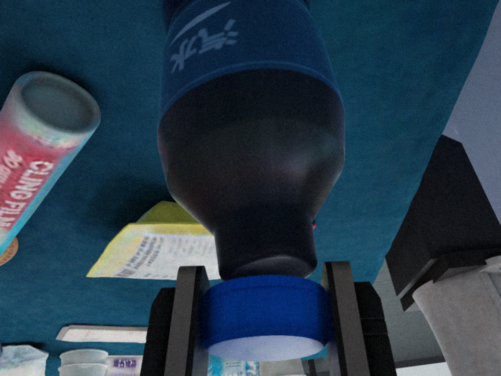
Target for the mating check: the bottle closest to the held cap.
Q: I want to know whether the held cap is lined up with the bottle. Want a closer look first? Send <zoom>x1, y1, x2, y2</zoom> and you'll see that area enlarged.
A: <zoom>150, 156, 370, 376</zoom>
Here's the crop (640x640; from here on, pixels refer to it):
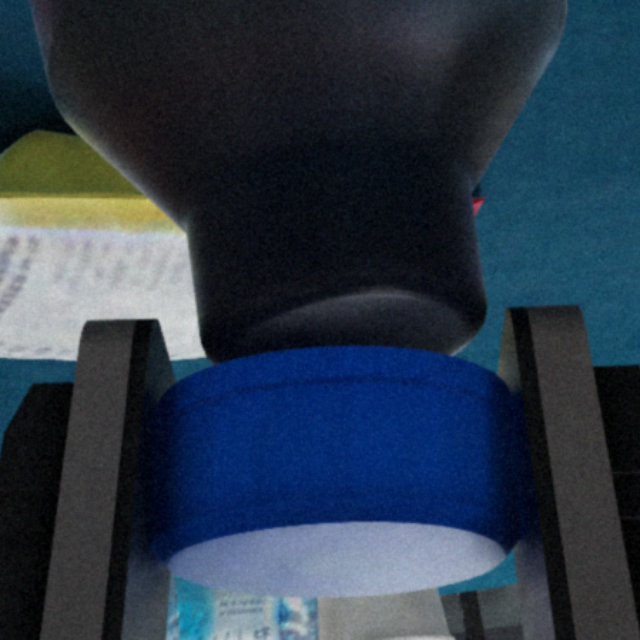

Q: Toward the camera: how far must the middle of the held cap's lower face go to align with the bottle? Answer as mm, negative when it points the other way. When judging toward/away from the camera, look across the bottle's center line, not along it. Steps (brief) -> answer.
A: Leading end at (333, 406), bottle at (347, 345)
Gap along the axis ≈ 3.7 mm
Pushed straight on, it lands at (328, 370)
Its miss has a component of 21.9 px away from the camera
Scale that way ≈ 3.67 px/mm
Offset = 21.9 / 3.67 = 6.0 mm
Answer: 6.0

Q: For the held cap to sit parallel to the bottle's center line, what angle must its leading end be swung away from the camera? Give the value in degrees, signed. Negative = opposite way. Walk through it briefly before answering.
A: Leading end at (333, 406)
10 mm back along its center line: (337, 510)
If it were straight, that would be at (347, 509)
The difference has a component of 0.4 px toward the camera
At about 2.76 px/mm, that's 0.4 / 2.76 = 0.1 mm
Its tail end leans asin(0.1 / 10) = 1° that way, so its leading end points away from the camera
Answer: -1

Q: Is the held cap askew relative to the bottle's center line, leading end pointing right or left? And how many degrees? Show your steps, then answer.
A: Leading end at (333, 406)
10 mm back along its center line: (337, 510)
If it were straight, that would be at (347, 509)
The difference has a component of 9.7 px left
At about 10.65 px/mm, that's 9.7 / 10.65 = 0.9 mm
Its tail end leans asin(0.9 / 10) = 5° that way, so its leading end points right
Answer: Right, 5 deg

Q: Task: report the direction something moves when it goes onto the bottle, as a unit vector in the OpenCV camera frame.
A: [-0.11, -0.84, 0.54]

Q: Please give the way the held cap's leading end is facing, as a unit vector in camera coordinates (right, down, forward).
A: [-0.02, -0.84, 0.55]

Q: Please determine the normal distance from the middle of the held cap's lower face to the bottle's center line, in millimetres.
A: 6.3 mm
